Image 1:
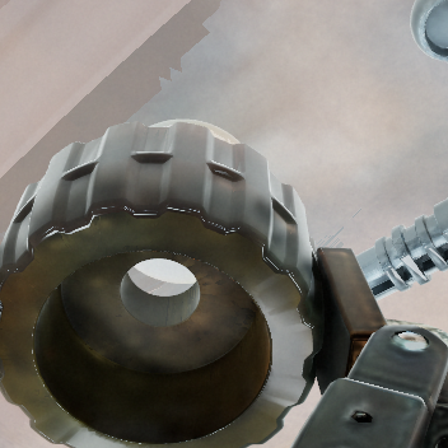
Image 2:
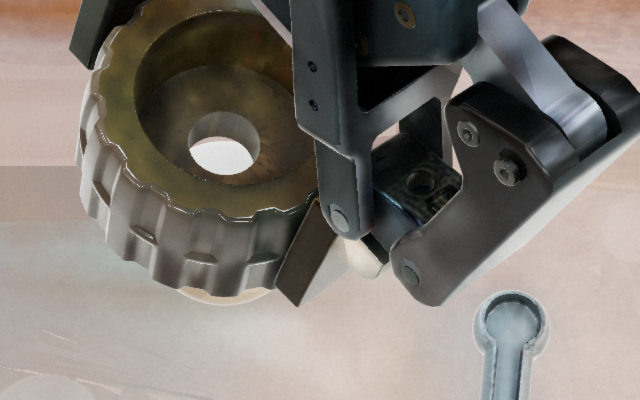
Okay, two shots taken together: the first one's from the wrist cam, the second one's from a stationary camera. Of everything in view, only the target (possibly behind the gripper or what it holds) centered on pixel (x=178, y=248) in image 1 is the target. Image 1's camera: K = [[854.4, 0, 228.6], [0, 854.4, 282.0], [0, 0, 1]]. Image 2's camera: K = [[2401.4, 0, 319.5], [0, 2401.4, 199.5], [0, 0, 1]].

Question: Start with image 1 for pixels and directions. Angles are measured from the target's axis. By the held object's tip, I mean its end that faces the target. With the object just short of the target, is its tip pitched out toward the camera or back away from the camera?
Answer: Back away from the camera
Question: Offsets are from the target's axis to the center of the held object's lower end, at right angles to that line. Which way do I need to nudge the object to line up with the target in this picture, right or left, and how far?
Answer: Right, 2.6 mm
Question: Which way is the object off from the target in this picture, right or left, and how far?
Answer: Left, 2.6 mm
